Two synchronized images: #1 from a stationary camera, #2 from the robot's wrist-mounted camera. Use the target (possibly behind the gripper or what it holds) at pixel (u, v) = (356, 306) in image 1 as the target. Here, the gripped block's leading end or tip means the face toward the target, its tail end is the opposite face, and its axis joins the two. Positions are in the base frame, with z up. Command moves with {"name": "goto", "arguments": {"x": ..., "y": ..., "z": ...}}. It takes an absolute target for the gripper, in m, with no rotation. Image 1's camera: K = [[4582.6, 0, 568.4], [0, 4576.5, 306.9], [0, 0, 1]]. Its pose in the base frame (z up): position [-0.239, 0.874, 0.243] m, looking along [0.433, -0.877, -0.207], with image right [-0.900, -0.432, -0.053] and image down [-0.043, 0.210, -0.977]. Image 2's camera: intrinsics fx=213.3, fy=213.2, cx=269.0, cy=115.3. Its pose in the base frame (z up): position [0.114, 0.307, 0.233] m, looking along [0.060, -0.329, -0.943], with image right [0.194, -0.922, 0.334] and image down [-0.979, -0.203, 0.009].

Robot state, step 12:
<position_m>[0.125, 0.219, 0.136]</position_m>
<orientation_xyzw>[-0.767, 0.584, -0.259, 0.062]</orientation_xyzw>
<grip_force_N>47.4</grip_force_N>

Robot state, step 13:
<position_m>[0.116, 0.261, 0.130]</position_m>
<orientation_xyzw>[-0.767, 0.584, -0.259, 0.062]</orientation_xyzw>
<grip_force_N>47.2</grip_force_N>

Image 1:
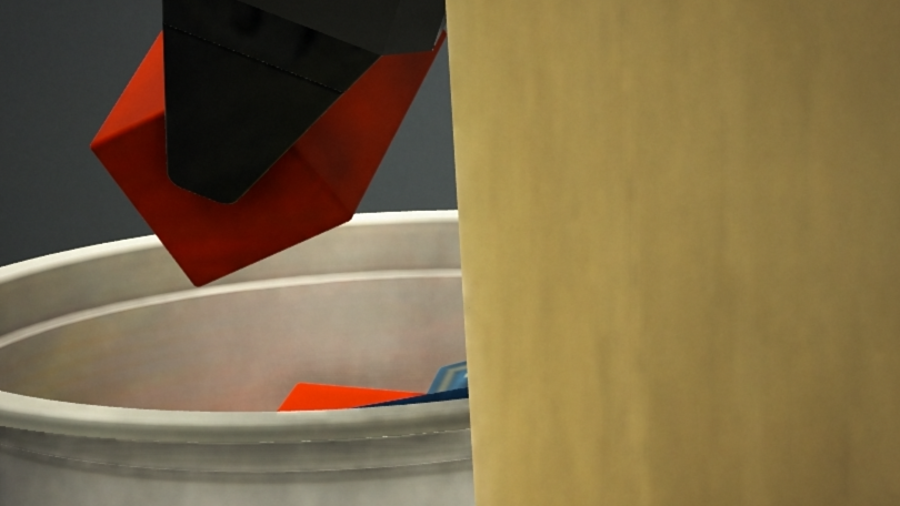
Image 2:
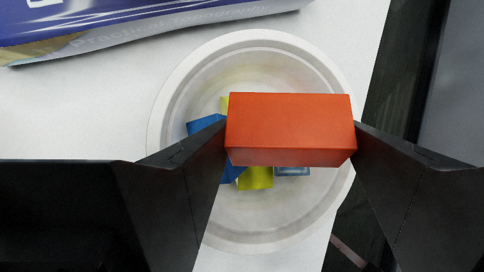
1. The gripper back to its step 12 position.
{"name": "goto", "arguments": {"x": 0.125, "y": 0.219, "z": 0.136}}
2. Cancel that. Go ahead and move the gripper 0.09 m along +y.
{"name": "goto", "arguments": {"x": 0.116, "y": 0.351, "z": 0.130}}
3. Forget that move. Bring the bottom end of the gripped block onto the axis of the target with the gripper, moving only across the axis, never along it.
{"name": "goto", "arguments": {"x": 0.113, "y": 0.260, "z": 0.130}}
